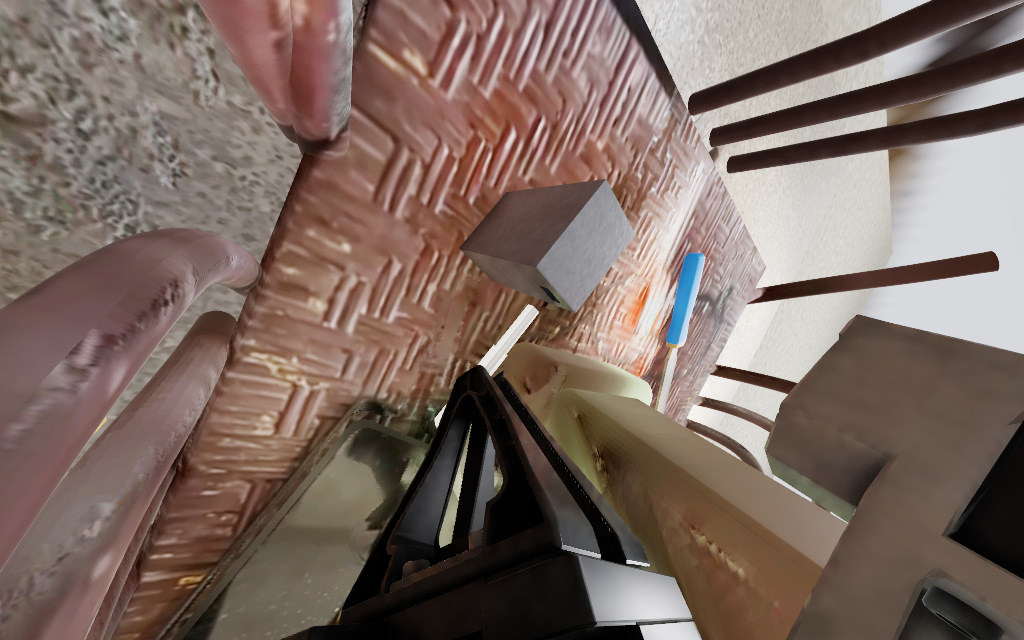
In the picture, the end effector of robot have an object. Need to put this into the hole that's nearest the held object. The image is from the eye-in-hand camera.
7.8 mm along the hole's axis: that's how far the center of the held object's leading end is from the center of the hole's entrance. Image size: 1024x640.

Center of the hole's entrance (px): x=550, y=294
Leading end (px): x=534, y=307
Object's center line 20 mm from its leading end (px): x=506, y=342
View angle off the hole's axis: 75°
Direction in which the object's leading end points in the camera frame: [0.62, -0.78, 0.10]
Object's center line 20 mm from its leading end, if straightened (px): x=506, y=343
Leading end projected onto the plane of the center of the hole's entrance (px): x=544, y=294
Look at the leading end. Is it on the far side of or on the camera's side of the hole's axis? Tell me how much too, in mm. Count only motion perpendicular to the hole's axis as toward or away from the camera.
5.7 mm to the far side
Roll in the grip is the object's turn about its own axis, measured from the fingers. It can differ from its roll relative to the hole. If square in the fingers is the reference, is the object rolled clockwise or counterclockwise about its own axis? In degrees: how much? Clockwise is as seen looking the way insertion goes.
Hard to tell from this view: probably between 20° clockwise and 8° counterclockwise. A closer look or another angle would help.
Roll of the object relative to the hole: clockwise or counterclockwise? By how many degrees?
Hard to tell from this view: probably between 16° clockwise and 12° counterclockwise. I'd look again from closer, or from another side.
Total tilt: 1°
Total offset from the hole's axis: 6.0 mm
